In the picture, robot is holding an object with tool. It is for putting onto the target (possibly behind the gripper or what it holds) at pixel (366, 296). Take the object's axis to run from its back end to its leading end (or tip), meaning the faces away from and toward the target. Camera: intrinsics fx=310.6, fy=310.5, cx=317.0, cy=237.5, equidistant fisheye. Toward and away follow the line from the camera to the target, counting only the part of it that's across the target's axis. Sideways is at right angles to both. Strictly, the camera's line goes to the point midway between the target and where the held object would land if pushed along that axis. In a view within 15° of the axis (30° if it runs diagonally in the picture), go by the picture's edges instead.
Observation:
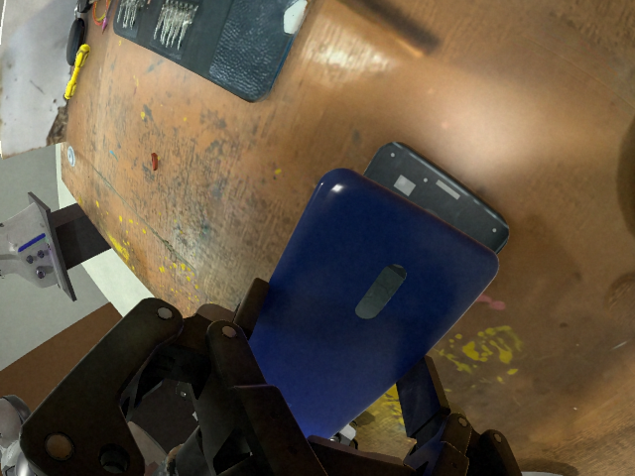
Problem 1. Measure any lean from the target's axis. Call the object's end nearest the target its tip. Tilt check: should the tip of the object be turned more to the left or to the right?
right
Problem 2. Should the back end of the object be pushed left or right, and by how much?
Left, 19°
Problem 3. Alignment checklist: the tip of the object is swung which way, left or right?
left
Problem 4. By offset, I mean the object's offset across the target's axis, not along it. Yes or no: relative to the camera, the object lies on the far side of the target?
Yes
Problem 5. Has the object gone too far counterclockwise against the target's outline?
Yes
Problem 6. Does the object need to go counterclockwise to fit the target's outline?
No
